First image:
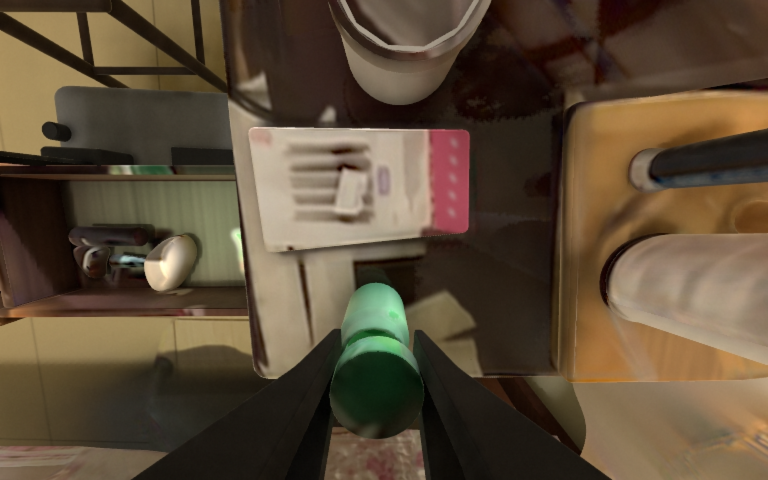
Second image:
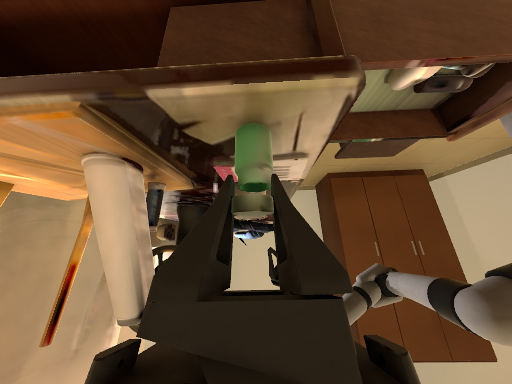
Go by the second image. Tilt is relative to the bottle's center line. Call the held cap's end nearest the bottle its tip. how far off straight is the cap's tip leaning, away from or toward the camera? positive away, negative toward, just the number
-3°

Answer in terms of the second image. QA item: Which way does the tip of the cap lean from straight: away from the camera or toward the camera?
The tip leans 3° toward the camera.

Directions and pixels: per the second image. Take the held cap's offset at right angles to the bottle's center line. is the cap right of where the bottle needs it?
no

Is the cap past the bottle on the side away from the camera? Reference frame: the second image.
No
